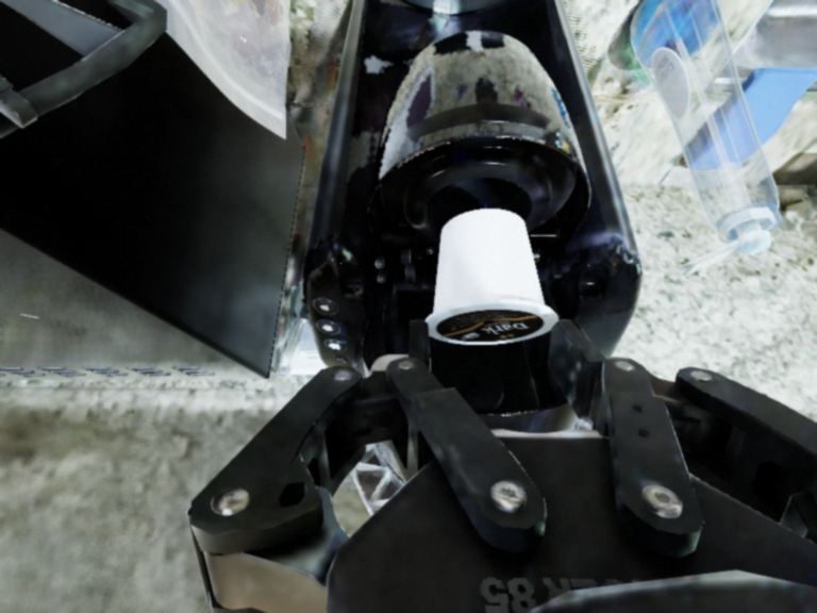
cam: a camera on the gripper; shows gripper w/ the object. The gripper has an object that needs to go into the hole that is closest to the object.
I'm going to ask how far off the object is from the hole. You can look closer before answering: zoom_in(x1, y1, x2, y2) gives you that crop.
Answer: zoom_in(370, 180, 620, 430)
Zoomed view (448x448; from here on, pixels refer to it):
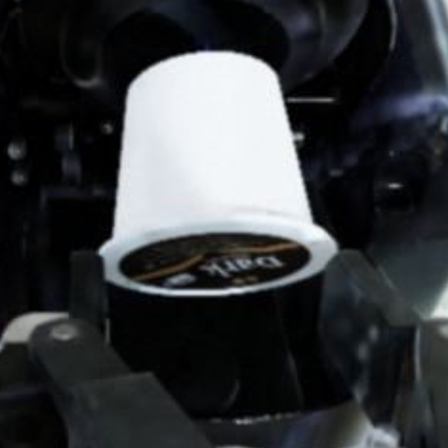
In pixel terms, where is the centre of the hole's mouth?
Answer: [190, 60]
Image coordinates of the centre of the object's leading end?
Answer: [201, 94]
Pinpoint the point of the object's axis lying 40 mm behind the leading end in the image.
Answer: [212, 251]
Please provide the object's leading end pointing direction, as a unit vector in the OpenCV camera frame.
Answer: [0.00, -0.94, 0.35]
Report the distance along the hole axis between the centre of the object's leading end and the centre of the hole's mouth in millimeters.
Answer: 9.8 mm
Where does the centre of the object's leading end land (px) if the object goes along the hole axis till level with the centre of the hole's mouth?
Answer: [199, 60]
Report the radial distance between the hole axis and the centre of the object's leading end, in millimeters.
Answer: 2.2 mm
